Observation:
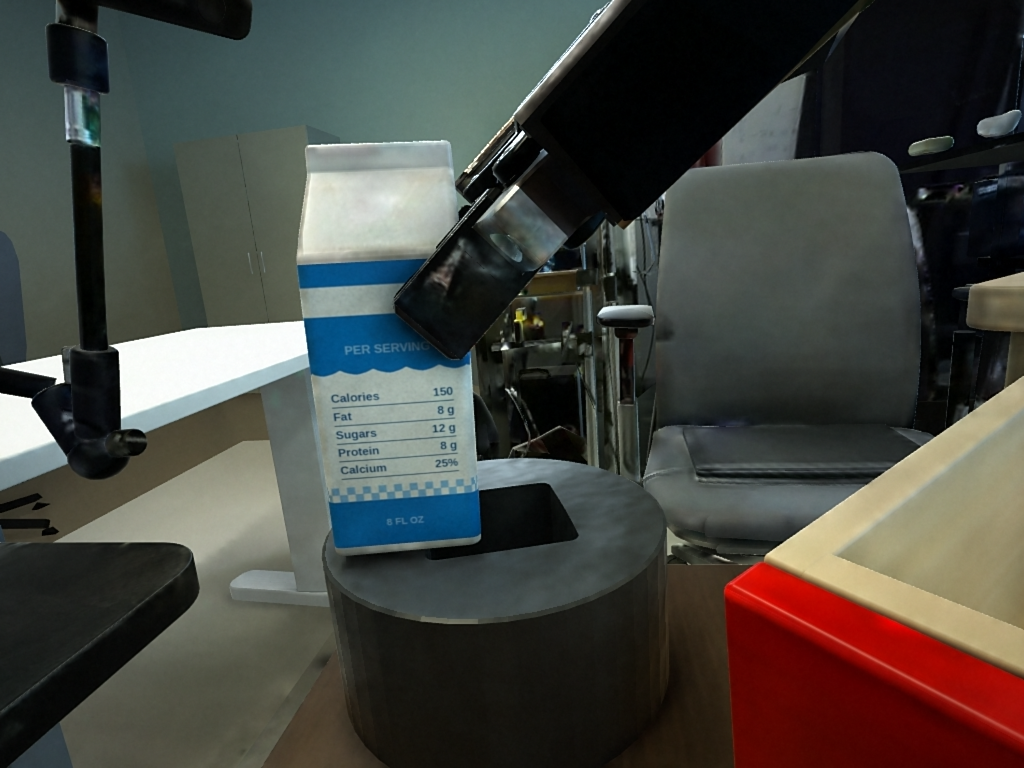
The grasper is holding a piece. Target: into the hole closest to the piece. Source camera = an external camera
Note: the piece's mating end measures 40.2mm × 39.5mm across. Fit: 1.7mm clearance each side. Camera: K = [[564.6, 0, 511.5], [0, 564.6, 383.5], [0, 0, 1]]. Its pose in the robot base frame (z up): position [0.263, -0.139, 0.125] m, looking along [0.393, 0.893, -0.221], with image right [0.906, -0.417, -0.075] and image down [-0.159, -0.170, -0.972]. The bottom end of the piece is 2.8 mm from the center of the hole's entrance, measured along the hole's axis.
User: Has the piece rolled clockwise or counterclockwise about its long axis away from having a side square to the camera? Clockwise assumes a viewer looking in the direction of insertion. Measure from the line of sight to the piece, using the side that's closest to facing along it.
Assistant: Clockwise
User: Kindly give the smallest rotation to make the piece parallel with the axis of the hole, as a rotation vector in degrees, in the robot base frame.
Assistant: [0, -1, 0]
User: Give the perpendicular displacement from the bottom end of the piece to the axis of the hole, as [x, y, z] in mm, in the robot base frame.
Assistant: [23.6, -5.8, 0.0]
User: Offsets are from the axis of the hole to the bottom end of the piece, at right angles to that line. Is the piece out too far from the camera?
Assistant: No
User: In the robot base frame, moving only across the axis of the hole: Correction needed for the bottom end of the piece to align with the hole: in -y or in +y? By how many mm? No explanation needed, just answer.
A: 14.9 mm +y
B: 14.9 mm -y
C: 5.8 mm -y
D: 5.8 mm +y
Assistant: C
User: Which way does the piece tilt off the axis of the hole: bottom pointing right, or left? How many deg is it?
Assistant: Left, 1.3°
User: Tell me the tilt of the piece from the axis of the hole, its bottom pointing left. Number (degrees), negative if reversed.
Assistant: +1.3
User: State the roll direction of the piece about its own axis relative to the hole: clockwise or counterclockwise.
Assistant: Clockwise
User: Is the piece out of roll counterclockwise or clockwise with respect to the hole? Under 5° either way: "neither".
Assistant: neither
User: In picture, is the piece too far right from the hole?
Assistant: No
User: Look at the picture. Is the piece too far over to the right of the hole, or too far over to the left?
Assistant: left
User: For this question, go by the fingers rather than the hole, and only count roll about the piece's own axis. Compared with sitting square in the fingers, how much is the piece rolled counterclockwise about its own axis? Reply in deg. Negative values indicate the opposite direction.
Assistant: -7.8
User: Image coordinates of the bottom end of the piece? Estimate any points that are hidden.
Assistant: x=414, y=520
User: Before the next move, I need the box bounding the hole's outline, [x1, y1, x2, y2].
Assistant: [423, 481, 582, 562]
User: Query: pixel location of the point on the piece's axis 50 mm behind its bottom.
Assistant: x=398, y=355
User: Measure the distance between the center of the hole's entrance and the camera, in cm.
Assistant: 17.9 cm
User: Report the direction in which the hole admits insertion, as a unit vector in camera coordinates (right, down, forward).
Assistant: [0.08, 0.97, 0.22]
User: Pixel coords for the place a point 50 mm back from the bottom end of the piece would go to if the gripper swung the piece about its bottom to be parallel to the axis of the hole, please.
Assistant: x=394, y=356
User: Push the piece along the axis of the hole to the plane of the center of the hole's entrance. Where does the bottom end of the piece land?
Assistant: x=415, y=528
